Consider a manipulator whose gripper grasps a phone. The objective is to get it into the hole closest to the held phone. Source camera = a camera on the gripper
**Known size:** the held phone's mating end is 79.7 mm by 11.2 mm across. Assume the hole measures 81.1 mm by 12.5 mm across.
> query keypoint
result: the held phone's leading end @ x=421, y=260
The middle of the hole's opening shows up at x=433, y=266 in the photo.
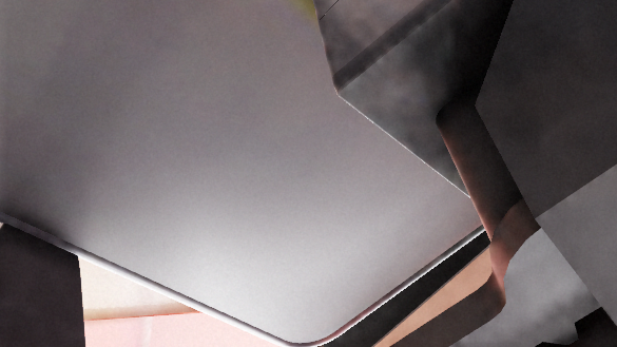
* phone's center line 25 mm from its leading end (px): x=357, y=218
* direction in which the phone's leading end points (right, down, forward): [0.65, 0.45, 0.61]
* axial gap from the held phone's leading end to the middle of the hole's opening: 4.6 mm
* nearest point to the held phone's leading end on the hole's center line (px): x=421, y=260
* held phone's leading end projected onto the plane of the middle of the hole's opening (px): x=433, y=266
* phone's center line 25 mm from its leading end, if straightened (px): x=349, y=221
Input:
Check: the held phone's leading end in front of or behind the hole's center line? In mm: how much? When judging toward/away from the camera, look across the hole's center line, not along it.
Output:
behind, 0.1 mm
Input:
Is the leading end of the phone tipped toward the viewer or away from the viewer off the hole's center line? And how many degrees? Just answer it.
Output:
away, 4 deg
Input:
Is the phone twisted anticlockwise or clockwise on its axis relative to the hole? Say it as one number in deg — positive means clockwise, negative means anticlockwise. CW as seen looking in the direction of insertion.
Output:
3
